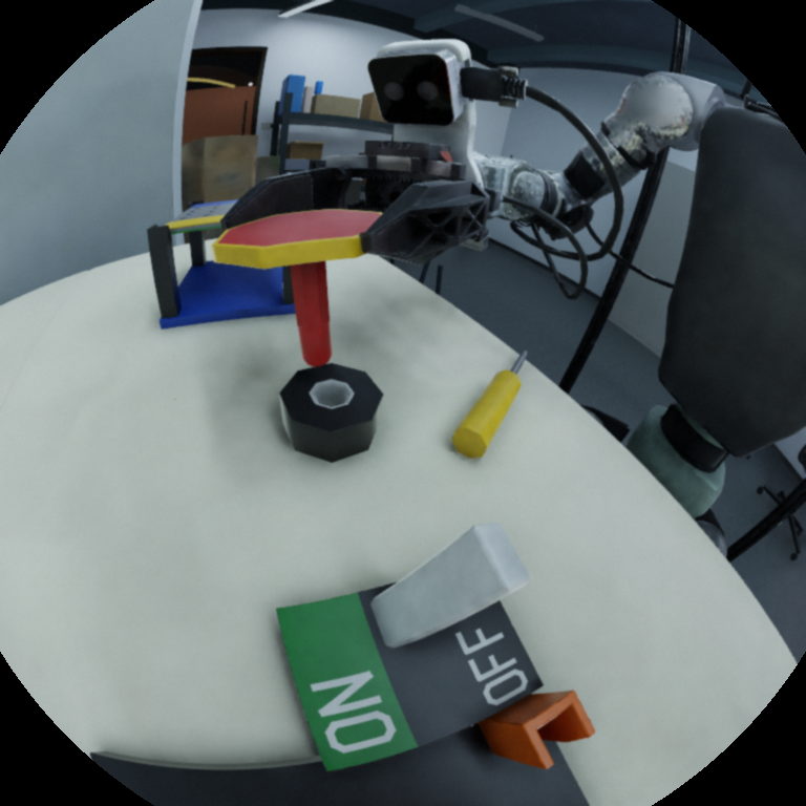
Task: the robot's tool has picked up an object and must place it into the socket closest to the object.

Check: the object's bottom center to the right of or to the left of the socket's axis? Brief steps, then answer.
Bottom at [317, 359], socket at [331, 393]
Gap along the axis ≈ 14.0 mm
Pushed straight in, it lands at [317, 384]
Its miss has a component of 13.7 px to the left
Scale that way ≈ 2.18 px/mm
Offset = 13.7 / 2.18 = 6.3 mm
Final answer: left

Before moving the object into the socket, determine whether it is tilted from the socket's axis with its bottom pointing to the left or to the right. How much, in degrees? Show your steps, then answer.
Bottom at [317, 359]
50 mm back along its center line: [306, 246]
If it were straight, that would be at [321, 246]
The difference has a component of 15.4 px to the left
At about 2.76 px/mm, that's 15.4 / 2.76 = 5.6 mm
Its upper end leans asin(5.6 / 50) = 6° that way, so its bottom points to the right
Final answer: right, 6 degrees

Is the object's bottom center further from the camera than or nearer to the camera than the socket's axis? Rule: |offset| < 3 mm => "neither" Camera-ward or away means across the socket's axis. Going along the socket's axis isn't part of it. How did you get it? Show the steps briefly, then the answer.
Bottom at [317, 359], socket at [331, 393]
Gap along the axis ≈ 14.0 mm
Pushed straight in, it lands at [317, 384]
Its miss has a component of 8.4 px further from the camera
Scale that way ≈ 1.41 px/mm
Offset = 8.4 / 1.41 = 6.0 mm
Final answer: further

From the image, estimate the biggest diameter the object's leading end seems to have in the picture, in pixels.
27 px

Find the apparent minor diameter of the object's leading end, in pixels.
15 px

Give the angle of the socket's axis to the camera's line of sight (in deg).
50 degrees

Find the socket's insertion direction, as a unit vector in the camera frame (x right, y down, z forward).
[-0.16, 0.74, 0.65]

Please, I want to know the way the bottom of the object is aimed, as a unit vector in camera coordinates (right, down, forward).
[-0.05, 0.74, 0.67]

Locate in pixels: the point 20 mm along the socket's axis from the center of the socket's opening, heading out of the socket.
[332, 356]
